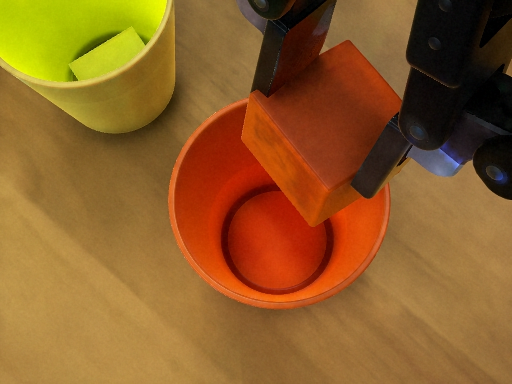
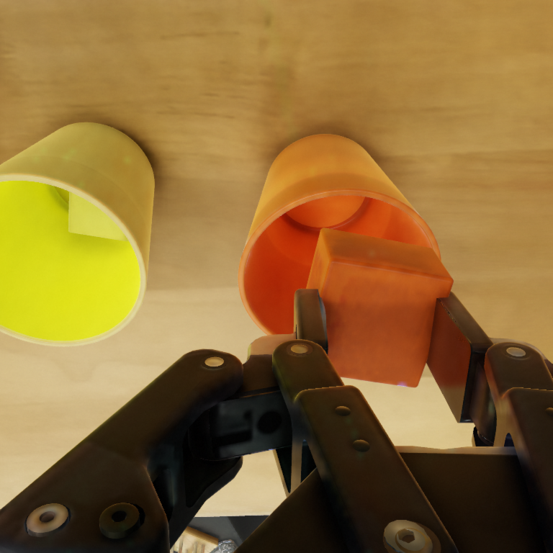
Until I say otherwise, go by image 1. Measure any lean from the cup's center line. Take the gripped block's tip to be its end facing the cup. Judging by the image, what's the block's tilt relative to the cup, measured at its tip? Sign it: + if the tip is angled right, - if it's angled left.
-7°
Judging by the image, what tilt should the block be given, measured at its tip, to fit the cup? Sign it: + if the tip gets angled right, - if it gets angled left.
7°
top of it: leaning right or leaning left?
right
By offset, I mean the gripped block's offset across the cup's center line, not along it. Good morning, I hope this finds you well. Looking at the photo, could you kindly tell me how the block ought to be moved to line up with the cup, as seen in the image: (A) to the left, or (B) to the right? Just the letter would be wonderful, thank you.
A
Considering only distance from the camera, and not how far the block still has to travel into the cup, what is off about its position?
It is too far from the camera
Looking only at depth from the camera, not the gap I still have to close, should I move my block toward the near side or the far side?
Toward the near side.
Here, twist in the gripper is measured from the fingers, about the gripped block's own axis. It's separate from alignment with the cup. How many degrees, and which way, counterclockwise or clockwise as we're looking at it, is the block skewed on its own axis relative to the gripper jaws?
10 degrees clockwise
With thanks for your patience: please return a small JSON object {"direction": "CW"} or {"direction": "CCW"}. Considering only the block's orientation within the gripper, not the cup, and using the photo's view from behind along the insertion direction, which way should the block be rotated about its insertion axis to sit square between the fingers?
{"direction": "CCW"}
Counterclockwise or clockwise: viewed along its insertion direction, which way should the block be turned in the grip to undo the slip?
It should be turned counterclockwise in the grip.
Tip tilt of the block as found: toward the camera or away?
As found, the tip is tilted 11° toward the camera.
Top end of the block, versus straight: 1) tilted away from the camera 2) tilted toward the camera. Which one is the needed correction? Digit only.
2
